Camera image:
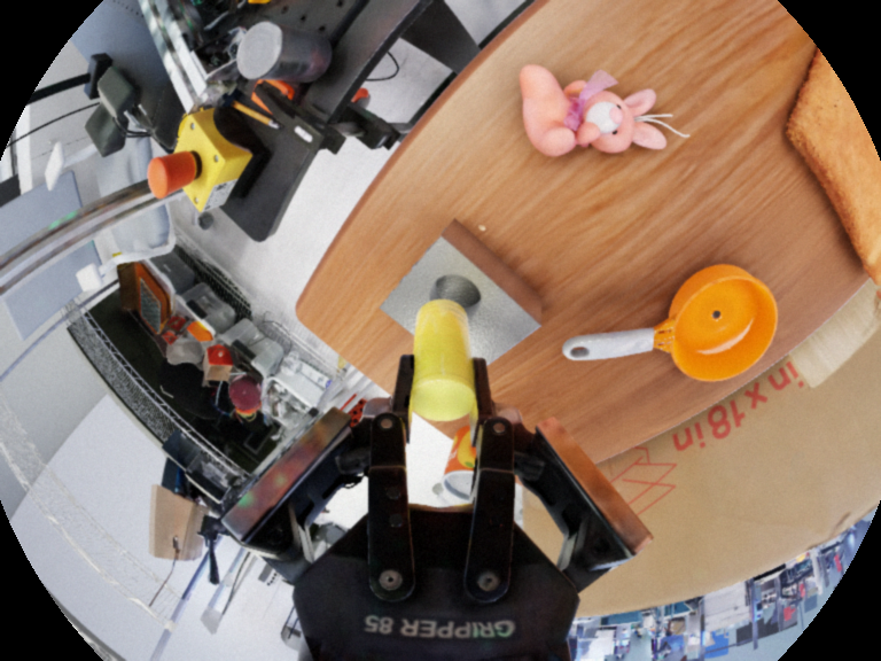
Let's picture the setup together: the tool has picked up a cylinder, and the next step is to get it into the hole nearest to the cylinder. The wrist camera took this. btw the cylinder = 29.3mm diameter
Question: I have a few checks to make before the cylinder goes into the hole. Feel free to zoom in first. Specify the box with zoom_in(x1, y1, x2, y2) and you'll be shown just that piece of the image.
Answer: zoom_in(370, 210, 600, 440)
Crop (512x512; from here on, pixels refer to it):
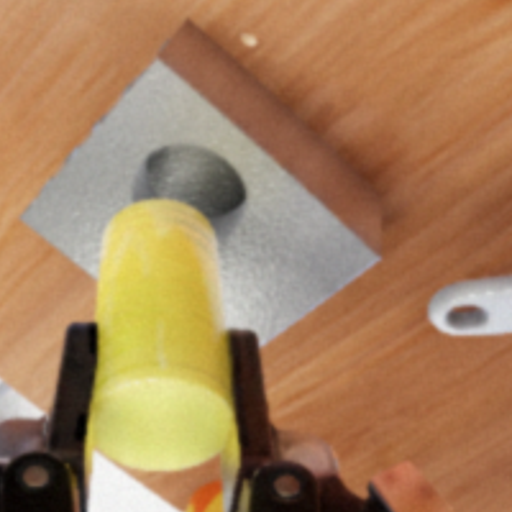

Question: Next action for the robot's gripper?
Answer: Swing the cylinder's back end 15 degrees left, pivoting on its leading end. Move the cylinder 1.9 mm right and 6.5 mm to the near side. Then slide it straight in.
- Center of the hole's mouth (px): (188, 197)
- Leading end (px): (159, 245)
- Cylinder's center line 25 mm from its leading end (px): (160, 310)
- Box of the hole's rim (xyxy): [132, 143, 246, 246]
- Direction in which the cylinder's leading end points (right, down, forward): [0.00, -0.62, 0.78]
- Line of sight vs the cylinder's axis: 37 degrees
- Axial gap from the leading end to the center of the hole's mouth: 16.8 mm
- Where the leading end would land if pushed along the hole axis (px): (174, 212)
